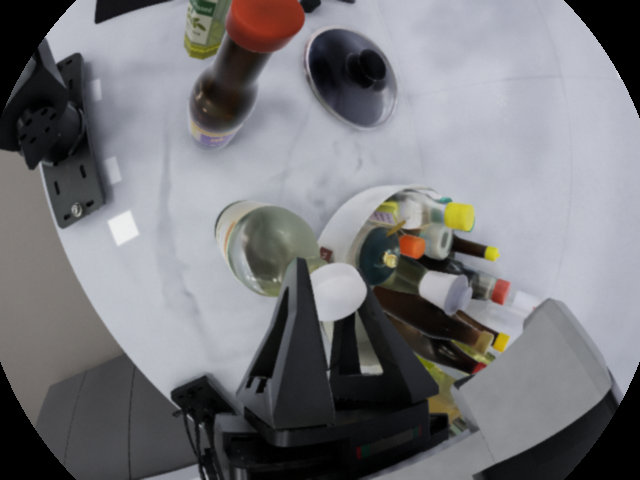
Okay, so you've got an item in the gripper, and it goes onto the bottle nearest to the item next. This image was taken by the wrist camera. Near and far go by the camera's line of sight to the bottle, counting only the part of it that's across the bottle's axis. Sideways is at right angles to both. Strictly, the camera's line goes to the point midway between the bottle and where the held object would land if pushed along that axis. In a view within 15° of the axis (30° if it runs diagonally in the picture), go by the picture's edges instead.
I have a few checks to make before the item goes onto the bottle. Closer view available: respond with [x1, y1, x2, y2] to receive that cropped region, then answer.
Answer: [270, 210, 390, 330]
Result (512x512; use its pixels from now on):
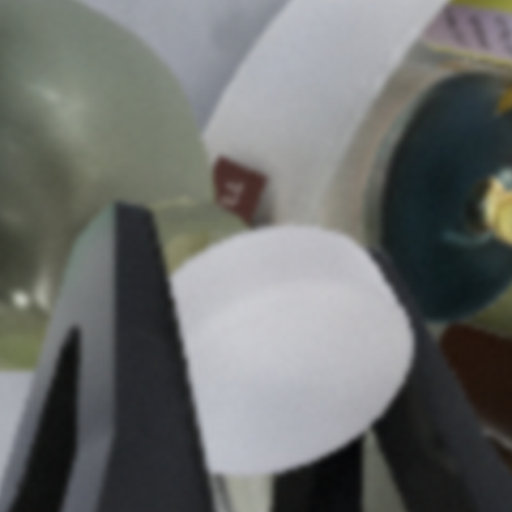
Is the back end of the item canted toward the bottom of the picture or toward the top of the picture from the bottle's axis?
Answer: down
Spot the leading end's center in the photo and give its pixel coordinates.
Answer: [259, 324]
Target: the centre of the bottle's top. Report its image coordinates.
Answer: [201, 309]
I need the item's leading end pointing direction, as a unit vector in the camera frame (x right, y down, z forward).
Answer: [-0.26, -0.52, 0.81]
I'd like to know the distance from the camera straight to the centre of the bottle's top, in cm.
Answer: 13.2 cm
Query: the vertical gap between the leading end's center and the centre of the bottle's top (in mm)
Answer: 12.4 mm
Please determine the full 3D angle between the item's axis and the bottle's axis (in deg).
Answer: 24 deg
